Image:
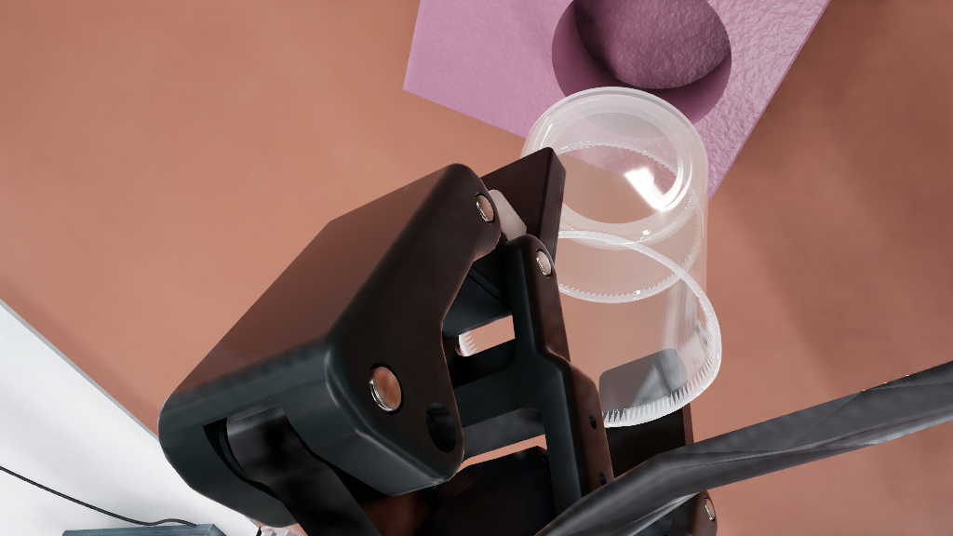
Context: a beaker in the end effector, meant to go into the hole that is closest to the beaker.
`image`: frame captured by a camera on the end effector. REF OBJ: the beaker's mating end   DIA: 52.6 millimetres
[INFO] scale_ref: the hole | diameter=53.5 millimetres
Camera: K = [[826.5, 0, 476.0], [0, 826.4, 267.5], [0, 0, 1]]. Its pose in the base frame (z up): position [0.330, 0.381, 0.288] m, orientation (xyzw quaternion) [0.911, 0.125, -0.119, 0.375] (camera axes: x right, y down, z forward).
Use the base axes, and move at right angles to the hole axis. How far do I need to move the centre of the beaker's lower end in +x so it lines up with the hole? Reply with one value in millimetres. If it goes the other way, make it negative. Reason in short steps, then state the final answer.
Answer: Move right ≈ -3.3 mm, along [1.00, -0.02, 0.00]
Move away from the camera ≈ -16.1 mm, along [-0.02, -1.00, 0.00]
x: -3.3 × 1.0 + -16.1 × -0.02 = -3.0 mm
Final answer: -3.0
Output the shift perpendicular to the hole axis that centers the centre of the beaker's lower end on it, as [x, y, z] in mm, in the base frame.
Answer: [-3.0, 16.1, 0.0]
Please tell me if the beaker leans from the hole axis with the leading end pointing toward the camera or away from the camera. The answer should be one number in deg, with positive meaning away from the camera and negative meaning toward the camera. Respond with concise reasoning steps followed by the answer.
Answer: If it were straight, the beaker would be seen about 36° from end-on
It's seen about 32° from end-on
Its back end leans 36 - 32 = 4° toward the camera, so its leading end points away from the camera
Final answer: 4
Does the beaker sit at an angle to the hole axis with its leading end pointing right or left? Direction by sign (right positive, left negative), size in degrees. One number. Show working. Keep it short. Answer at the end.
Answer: Leading end at (613, 167)
50 mm back along its center line: (593, 277)
If it were straight, that would be at (573, 283)
The difference has a component of 16.9 px right
At about 4.16 px/mm, that's 16.9 / 4.16 = 4.1 mm
Its back end leans asin(4.1 / 50) = 5° that way, so its leading end points left
Final answer: -5
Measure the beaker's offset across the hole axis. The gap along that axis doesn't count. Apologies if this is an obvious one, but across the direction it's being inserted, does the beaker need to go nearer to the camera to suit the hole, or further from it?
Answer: nearer
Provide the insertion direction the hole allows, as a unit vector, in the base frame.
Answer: [0.00, 0.00, -1.00]
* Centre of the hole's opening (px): (638, 61)
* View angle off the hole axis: 29°
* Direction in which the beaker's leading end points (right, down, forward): [0.22, -0.62, 0.75]
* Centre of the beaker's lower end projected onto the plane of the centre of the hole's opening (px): (633, 109)
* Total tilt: 7°
